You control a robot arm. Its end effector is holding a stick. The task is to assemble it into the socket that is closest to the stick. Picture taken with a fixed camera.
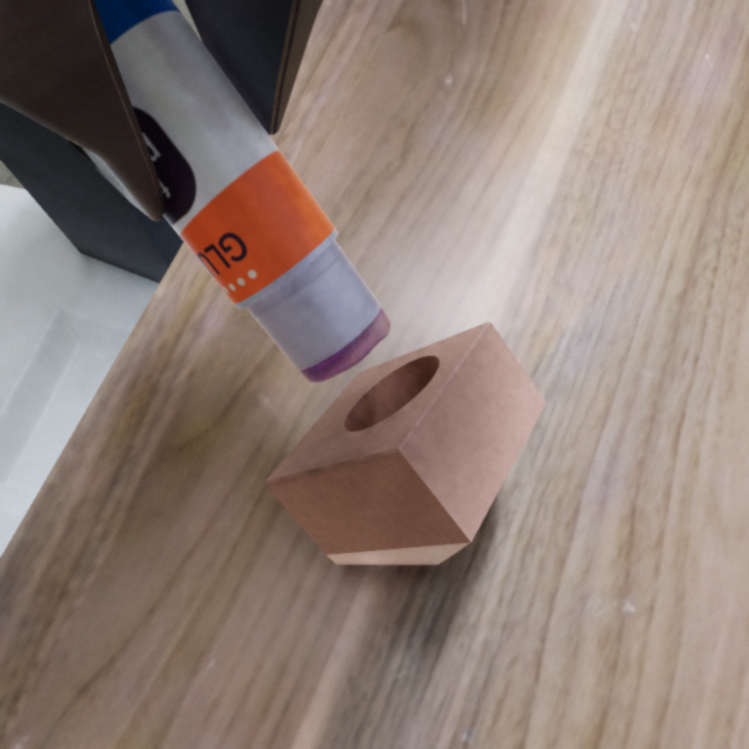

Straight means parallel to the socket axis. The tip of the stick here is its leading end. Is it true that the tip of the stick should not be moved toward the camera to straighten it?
No

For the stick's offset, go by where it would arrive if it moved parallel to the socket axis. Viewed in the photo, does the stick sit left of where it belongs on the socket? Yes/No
Yes
